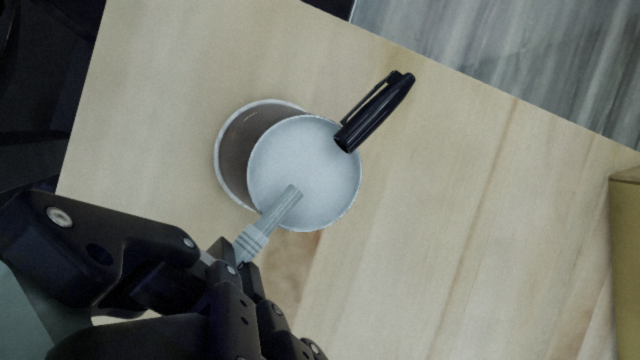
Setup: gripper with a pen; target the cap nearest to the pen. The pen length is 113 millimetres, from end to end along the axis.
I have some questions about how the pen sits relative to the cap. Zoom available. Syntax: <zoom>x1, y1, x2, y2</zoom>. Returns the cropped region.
<zoom>240, 100, 370, 230</zoom>
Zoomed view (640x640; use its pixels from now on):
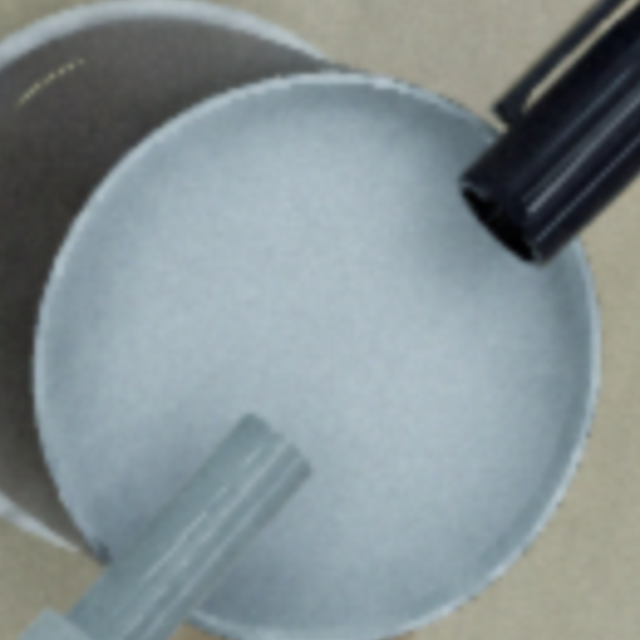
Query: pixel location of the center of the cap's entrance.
x=498, y=225
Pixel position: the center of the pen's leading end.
x=278, y=444
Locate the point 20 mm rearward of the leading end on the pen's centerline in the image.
x=142, y=597
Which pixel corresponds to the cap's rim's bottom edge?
x=534, y=261
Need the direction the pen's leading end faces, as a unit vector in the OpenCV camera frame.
[0.63, -0.73, 0.28]
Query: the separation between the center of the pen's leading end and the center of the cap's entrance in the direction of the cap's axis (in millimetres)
31.4 mm
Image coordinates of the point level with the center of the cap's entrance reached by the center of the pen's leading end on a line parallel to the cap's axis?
x=502, y=223
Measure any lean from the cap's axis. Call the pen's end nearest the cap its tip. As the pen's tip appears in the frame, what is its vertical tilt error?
Tip tilted up
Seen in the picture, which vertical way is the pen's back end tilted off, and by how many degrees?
Down, 4.0°
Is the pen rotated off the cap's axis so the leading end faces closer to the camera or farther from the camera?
farther
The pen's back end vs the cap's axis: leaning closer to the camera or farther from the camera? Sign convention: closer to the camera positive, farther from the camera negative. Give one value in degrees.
10.9
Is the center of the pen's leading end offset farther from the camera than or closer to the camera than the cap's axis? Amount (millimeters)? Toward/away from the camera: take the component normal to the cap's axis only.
Unclear from this view: probably between 10.0 mm closer and 1.0 mm farther. I'd look again from closer, or from another side.
